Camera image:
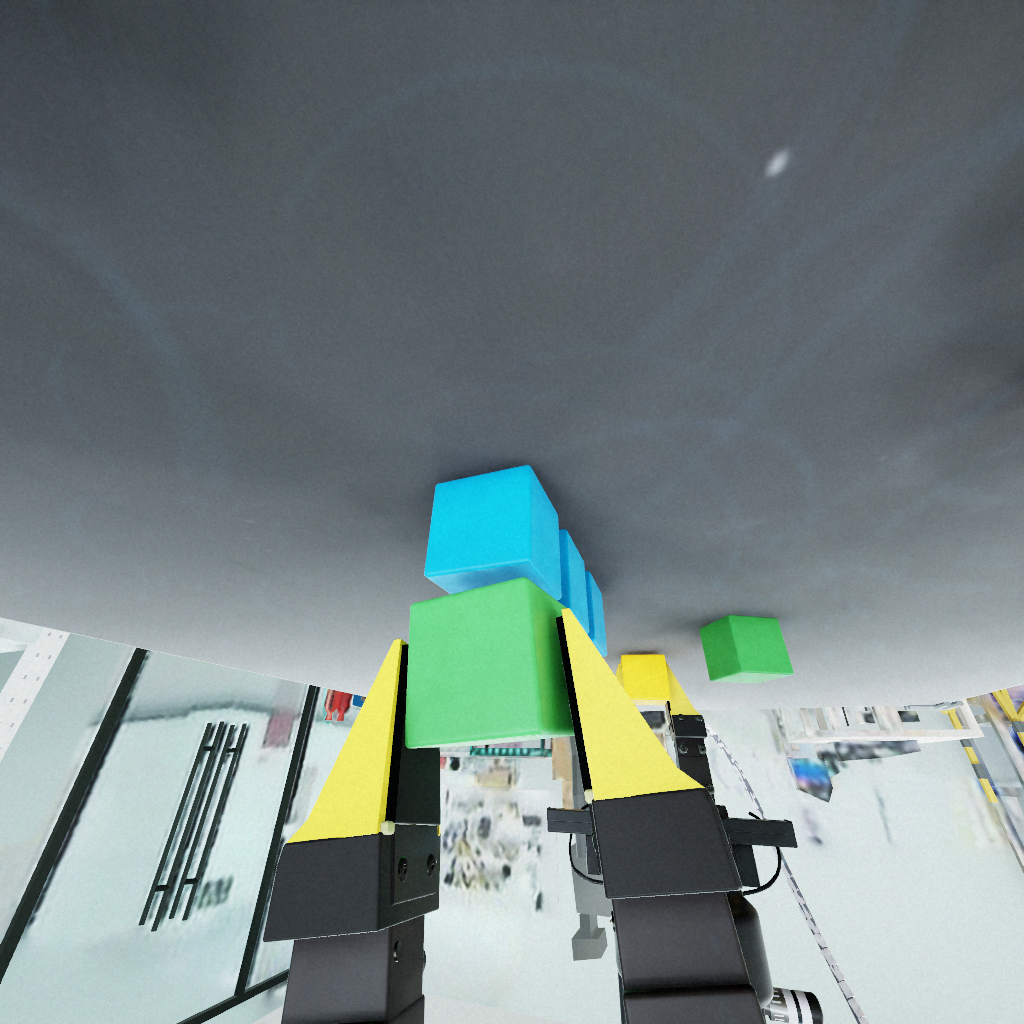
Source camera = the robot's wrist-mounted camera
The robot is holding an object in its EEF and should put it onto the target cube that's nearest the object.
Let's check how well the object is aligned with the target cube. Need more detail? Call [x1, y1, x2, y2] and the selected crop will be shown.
[290, 450, 640, 800]
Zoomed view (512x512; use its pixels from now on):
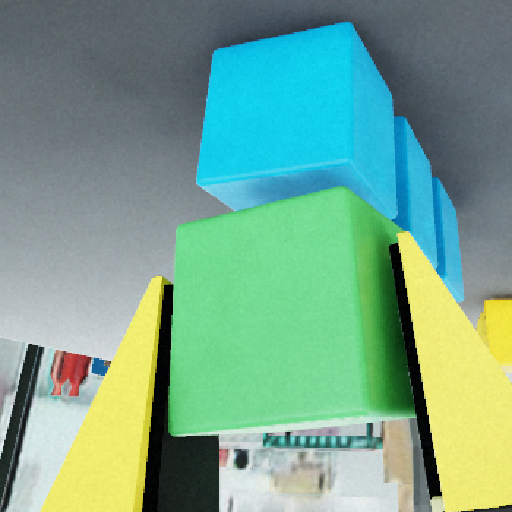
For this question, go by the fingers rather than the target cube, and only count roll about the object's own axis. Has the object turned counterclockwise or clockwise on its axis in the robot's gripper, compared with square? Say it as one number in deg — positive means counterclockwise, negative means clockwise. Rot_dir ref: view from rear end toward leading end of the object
+12
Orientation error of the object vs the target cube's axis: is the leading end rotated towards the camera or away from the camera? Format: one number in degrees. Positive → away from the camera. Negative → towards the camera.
-1
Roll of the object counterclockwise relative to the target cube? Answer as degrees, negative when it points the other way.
+4
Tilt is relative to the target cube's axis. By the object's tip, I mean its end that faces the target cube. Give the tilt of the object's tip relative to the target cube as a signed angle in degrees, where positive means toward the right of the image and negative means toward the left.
-5°
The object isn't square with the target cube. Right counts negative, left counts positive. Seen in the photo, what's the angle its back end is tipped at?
-5°
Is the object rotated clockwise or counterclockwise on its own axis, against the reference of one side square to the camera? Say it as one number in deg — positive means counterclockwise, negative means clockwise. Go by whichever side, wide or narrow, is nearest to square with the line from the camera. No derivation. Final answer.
+26
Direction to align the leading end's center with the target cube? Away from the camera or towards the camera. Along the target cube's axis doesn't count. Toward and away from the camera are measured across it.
Away
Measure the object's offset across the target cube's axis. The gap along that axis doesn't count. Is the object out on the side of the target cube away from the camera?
No
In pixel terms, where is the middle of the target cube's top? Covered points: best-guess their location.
(302, 203)
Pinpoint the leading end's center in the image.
(299, 227)
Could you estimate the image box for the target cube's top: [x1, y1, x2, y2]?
[192, 162, 399, 234]
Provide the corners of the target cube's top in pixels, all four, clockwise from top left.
(192, 184), (352, 162), (399, 220), (264, 234)
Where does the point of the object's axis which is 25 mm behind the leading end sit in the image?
(309, 389)
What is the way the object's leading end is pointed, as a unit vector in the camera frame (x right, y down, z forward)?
[-0.08, -0.87, 0.49]
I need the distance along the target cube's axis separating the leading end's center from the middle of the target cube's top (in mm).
8.1 mm
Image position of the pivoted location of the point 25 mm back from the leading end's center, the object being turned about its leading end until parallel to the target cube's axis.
(293, 390)
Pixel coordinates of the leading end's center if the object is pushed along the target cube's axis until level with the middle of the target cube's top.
(301, 183)
